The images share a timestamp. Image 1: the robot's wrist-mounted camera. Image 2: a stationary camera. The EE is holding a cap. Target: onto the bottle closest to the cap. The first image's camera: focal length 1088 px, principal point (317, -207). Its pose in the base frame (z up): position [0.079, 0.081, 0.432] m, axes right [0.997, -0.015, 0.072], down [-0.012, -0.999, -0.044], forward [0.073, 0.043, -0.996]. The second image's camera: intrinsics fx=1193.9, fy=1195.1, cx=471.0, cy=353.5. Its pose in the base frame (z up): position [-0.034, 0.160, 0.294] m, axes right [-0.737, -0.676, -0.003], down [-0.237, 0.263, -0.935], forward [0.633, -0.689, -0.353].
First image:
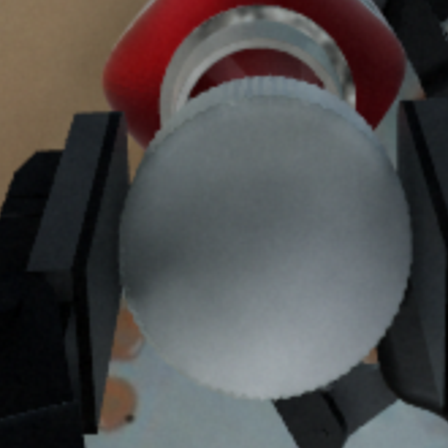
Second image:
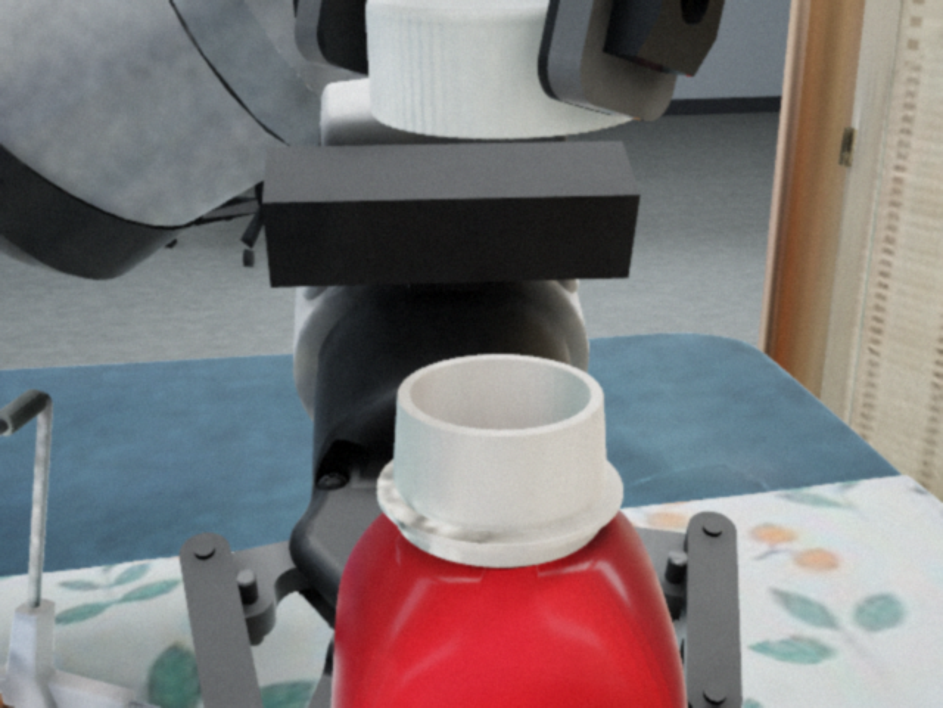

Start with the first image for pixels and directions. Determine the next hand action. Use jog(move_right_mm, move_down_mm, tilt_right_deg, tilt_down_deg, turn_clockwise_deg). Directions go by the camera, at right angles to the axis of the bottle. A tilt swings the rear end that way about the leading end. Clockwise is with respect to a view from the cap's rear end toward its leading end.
jog(-0.2, -1.7, 1, 3, 0)
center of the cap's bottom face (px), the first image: (265, 213)
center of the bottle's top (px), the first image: (258, 124)
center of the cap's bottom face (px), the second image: (508, 106)
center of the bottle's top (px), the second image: (500, 390)
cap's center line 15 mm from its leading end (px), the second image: (507, 2)
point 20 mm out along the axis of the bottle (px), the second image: (501, 270)
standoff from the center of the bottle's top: 44.8 mm
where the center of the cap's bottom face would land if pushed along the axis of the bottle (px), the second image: (506, 387)
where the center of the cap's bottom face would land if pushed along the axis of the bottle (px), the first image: (259, 133)
